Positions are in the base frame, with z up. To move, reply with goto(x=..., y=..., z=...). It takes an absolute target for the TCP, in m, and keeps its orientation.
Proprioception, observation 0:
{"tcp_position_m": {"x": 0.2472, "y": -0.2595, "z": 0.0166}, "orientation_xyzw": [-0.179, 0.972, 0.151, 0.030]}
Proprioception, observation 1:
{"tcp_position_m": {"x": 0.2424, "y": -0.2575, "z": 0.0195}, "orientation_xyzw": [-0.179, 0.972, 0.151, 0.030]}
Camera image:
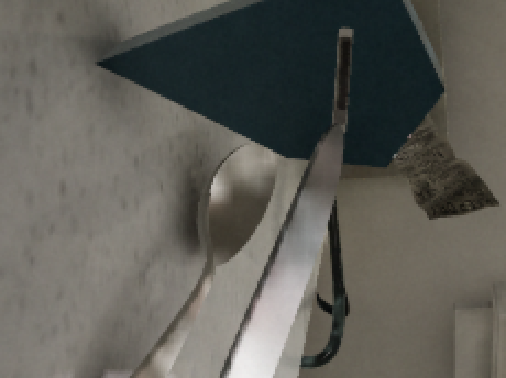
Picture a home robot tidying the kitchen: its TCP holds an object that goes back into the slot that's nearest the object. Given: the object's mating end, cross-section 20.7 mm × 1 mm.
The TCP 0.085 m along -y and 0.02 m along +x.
goto(x=0.2624, y=-0.3425, z=0.0195)
